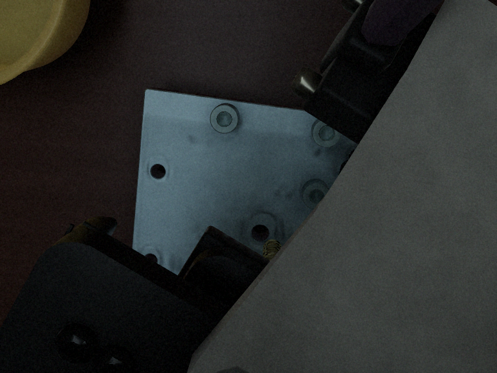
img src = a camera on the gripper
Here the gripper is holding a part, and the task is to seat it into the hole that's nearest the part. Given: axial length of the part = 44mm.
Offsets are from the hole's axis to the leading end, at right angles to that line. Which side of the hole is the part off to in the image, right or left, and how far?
Right, 6.0 mm

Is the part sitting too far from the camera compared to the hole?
No

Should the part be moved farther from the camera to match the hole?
Yes

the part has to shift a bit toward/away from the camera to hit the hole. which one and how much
away, 4.4 mm
